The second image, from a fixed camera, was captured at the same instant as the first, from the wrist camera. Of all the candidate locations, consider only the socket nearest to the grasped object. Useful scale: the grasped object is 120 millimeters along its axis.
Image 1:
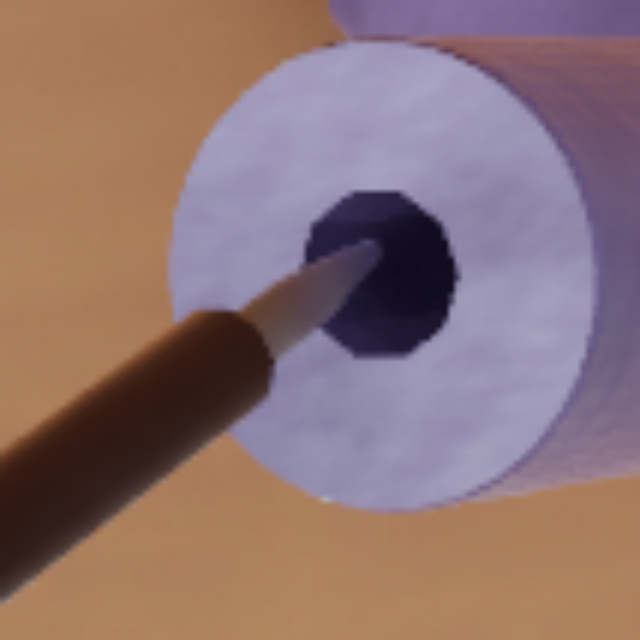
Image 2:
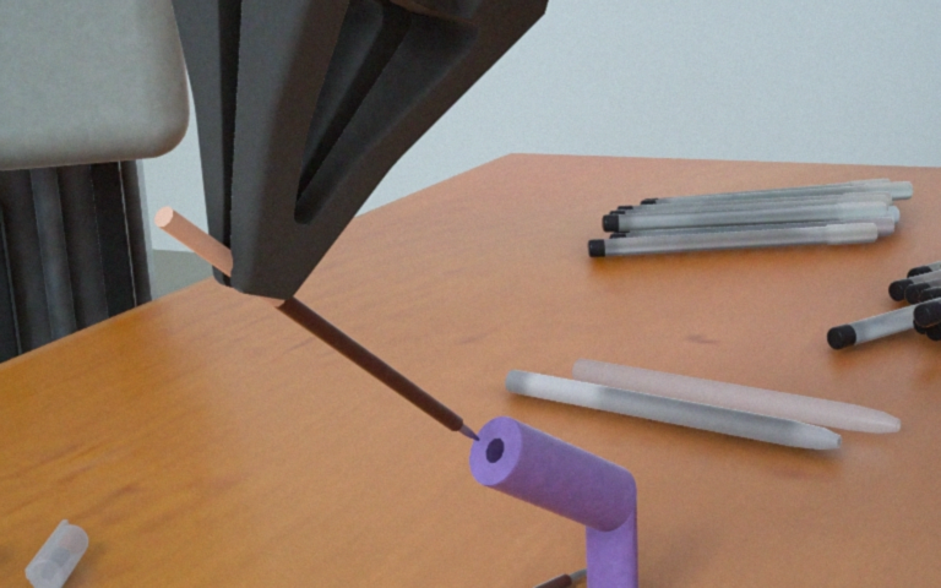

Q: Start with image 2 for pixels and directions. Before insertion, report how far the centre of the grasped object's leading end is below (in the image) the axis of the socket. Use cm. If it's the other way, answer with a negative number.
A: -0.08

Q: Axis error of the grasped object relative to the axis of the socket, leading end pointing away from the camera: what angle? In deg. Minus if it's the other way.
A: +16

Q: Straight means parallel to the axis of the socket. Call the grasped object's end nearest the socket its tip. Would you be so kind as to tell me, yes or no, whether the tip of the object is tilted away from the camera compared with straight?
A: Yes

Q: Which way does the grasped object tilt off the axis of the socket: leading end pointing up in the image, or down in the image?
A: Down

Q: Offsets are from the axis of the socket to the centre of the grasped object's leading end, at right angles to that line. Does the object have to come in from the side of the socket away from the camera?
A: Yes

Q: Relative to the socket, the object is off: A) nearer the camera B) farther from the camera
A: B
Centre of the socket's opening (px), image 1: (378, 274)
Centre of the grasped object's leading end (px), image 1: (378, 245)
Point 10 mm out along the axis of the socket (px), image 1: (262, 284)
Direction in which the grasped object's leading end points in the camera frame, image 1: [0.51, -0.22, 0.83]
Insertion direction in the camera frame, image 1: [0.48, 0.09, 0.87]
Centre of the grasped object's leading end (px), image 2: (479, 440)
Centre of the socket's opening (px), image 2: (494, 450)
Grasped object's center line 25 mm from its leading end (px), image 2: (428, 404)
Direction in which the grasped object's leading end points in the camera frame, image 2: [0.45, 0.40, 0.80]
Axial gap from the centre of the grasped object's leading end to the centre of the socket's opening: 0.40 cm
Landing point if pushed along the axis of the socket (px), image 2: (491, 445)
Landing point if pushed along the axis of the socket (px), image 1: (422, 242)
